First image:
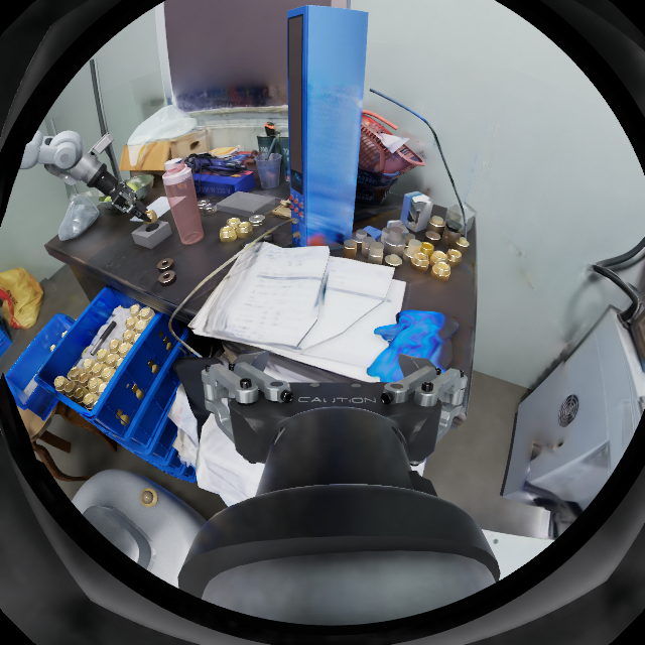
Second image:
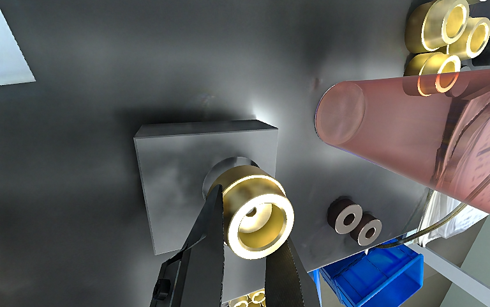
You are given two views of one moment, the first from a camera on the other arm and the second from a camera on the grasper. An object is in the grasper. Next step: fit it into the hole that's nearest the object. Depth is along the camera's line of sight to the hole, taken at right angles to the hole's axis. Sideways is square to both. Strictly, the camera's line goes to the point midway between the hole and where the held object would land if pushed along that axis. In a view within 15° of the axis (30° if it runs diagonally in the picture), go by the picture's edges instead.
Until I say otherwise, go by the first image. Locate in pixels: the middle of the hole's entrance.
(152, 227)

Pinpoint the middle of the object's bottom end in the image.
(150, 221)

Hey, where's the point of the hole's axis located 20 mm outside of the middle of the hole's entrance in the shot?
(150, 221)

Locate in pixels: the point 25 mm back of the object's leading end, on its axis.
(148, 212)

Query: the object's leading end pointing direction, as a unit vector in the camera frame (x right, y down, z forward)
[-0.07, 0.70, 0.71]

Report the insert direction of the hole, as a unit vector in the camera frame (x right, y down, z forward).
[-0.01, 0.66, 0.75]

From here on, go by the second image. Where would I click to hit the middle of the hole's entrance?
(234, 186)

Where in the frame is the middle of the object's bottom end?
(241, 199)

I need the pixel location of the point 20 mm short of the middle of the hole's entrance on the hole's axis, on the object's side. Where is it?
(244, 203)

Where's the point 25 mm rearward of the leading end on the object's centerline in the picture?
(261, 224)

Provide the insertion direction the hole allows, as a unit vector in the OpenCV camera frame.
[-0.34, -0.32, 0.89]

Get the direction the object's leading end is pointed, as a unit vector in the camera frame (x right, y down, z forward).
[-0.37, -0.25, 0.89]

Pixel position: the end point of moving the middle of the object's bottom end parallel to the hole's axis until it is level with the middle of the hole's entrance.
(231, 183)

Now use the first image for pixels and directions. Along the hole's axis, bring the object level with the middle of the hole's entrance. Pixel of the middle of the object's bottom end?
(152, 227)

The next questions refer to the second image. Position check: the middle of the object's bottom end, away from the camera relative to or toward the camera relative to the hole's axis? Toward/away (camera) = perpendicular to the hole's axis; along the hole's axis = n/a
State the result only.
Toward

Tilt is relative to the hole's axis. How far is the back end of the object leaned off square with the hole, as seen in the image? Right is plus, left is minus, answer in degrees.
4°

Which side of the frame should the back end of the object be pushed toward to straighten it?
Left

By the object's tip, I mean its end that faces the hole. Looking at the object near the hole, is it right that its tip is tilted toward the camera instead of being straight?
No

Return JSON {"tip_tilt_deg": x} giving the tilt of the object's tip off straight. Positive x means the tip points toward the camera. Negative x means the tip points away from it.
{"tip_tilt_deg": -3}

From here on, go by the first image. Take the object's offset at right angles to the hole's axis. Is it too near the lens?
No

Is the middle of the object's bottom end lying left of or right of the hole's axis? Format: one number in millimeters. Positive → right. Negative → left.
1.4
